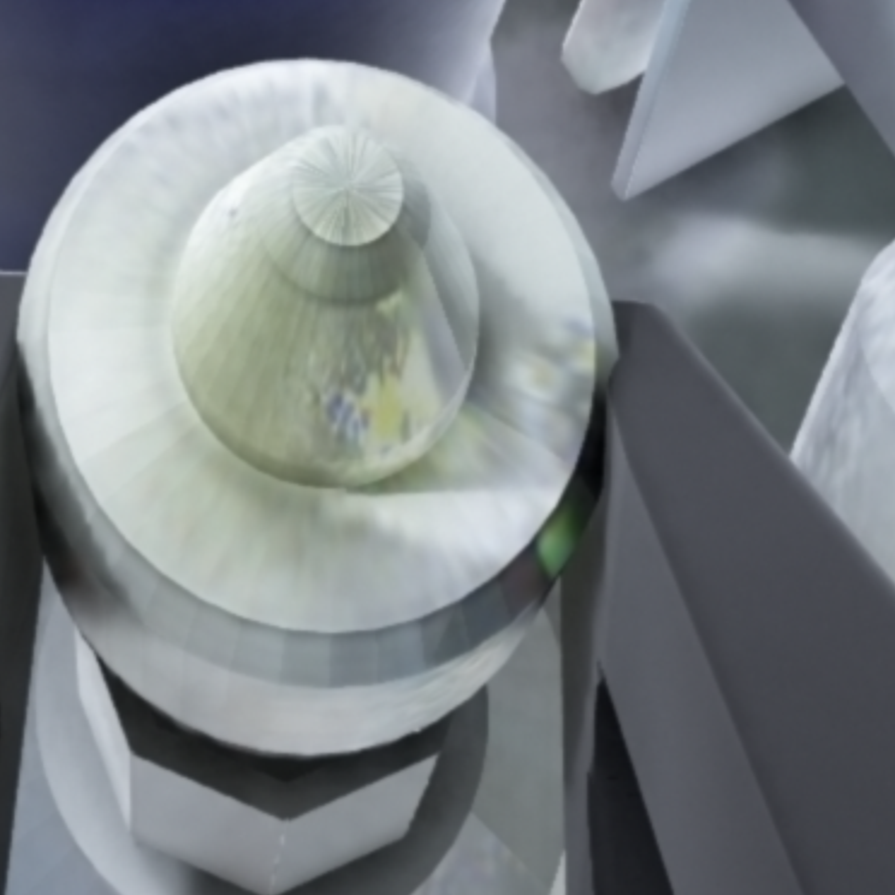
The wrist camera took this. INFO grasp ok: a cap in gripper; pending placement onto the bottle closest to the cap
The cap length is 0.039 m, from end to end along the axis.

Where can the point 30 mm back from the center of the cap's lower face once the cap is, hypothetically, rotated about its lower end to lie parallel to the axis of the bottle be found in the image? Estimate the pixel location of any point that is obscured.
(338, 212)
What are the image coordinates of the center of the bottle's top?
(283, 594)
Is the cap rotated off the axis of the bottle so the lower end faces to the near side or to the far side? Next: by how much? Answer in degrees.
far side, 3.5°
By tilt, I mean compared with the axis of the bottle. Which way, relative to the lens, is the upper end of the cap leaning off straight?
Toward the lens
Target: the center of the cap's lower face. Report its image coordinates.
(294, 478)
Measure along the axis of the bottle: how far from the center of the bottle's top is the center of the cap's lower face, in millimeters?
Hard to tell from nearly end-on: roughly 0 to 12 mm. A look from the side would settle it.
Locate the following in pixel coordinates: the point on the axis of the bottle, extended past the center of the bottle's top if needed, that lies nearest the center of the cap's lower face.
(288, 567)
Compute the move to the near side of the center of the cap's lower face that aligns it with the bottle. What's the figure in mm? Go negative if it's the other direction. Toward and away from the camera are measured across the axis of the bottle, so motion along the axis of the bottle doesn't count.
3.7
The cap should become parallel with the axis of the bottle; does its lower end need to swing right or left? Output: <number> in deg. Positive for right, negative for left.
-0.9
